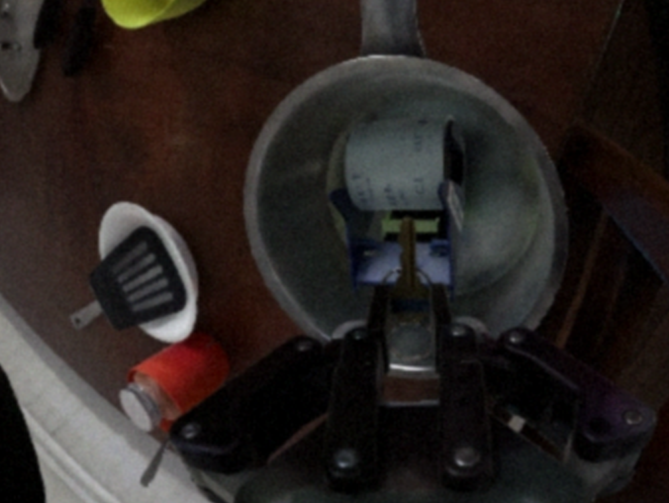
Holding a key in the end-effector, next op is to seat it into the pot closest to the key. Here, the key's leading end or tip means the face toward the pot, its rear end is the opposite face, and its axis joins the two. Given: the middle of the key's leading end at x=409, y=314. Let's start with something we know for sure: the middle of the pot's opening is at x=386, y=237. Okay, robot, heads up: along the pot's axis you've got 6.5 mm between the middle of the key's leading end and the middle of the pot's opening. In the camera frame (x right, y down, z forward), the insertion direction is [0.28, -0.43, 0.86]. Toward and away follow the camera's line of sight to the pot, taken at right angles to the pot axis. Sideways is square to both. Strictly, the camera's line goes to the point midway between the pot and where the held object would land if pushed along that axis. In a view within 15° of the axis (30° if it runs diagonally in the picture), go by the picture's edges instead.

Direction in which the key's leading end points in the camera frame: [-0.01, -0.43, 0.90]
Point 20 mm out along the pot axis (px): x=368, y=255
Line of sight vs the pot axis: 29°
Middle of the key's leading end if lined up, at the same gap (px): x=380, y=242
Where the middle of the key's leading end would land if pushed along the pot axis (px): x=413, y=307
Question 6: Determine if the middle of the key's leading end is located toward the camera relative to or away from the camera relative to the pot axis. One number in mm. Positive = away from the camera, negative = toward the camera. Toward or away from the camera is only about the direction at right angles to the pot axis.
20.7
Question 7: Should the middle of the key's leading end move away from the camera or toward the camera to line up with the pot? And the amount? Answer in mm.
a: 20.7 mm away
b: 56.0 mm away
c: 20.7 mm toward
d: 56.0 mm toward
c
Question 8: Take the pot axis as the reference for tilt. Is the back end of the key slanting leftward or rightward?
It slants rightward.
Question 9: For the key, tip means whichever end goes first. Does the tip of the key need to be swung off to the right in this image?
Yes.
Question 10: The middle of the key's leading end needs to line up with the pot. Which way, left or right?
Left
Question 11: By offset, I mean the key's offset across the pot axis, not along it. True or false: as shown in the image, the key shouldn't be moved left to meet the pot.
False
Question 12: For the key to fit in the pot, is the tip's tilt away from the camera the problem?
Yes
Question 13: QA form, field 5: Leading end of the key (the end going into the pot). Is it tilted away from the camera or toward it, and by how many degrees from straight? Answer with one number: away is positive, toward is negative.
11°
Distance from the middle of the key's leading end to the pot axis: 35.2 mm
